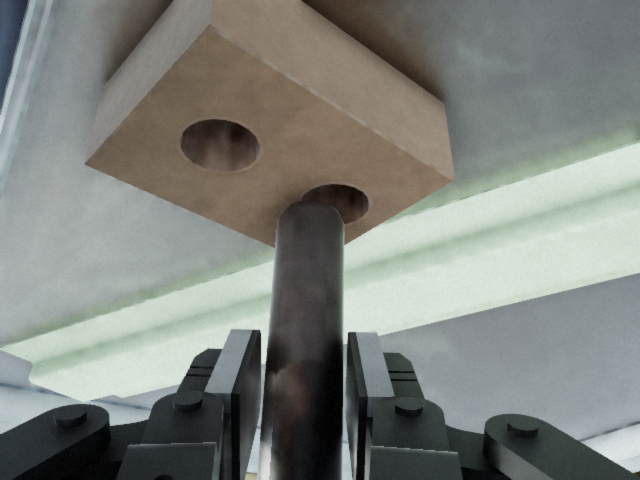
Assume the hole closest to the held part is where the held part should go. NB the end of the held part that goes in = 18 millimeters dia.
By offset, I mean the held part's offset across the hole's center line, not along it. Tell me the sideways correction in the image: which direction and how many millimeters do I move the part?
Right, 6 mm
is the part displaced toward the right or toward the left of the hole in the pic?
toward the left
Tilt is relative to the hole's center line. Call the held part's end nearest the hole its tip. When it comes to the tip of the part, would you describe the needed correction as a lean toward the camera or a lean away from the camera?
Away
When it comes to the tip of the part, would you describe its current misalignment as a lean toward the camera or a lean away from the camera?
Toward
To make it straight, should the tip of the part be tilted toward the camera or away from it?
The tip should be tilted 5° away from the camera.
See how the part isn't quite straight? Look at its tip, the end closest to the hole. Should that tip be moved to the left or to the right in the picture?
Left
